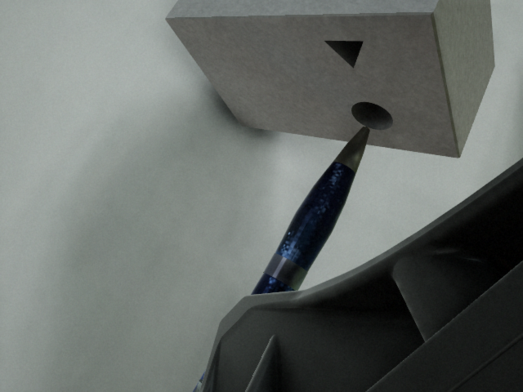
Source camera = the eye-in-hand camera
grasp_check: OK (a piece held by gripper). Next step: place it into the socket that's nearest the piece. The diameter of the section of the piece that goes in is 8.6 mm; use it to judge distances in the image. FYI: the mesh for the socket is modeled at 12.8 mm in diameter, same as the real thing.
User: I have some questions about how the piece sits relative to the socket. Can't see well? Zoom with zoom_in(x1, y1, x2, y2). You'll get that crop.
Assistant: zoom_in(300, 80, 460, 240)
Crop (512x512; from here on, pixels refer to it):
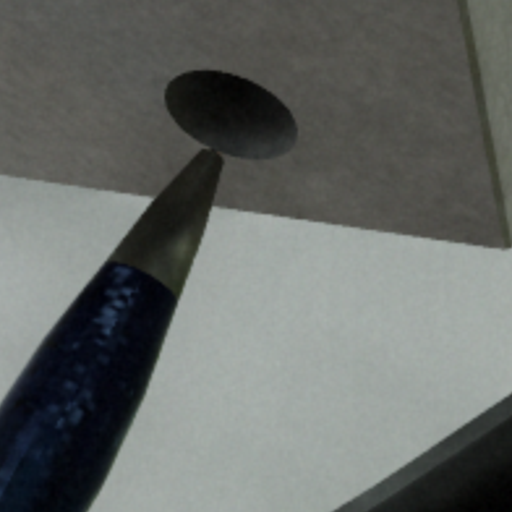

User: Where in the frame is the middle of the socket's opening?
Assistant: [230, 116]

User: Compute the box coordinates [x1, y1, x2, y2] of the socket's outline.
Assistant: [165, 69, 297, 159]

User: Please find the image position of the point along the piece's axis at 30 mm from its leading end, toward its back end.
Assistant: [55, 435]

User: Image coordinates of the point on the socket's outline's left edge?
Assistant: [165, 88]

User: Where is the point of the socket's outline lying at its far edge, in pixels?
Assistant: [214, 150]

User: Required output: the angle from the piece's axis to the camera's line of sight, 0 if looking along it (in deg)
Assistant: 66°

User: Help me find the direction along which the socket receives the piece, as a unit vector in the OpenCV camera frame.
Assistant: [0.44, -0.84, 0.32]

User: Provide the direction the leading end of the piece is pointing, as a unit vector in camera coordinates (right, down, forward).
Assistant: [0.50, -0.84, 0.20]

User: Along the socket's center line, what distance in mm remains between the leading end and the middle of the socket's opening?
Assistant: 4.5 mm

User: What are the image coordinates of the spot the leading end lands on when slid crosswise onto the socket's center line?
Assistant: [212, 154]

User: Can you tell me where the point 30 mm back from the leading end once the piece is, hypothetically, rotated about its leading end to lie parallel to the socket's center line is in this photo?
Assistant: [80, 434]

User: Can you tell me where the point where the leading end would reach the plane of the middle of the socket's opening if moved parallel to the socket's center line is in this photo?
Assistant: [229, 118]

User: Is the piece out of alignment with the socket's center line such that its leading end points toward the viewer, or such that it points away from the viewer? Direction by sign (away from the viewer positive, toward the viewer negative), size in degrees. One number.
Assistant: -7

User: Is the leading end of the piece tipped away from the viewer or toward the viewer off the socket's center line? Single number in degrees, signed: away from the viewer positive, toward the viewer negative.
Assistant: -7

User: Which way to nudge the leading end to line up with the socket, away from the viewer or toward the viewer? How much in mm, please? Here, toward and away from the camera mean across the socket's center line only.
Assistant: toward, 0.3 mm

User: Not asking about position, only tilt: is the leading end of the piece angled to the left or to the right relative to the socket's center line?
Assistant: right

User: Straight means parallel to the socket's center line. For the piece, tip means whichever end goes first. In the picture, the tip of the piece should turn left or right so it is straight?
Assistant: left

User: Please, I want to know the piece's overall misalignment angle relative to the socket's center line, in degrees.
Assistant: 8°
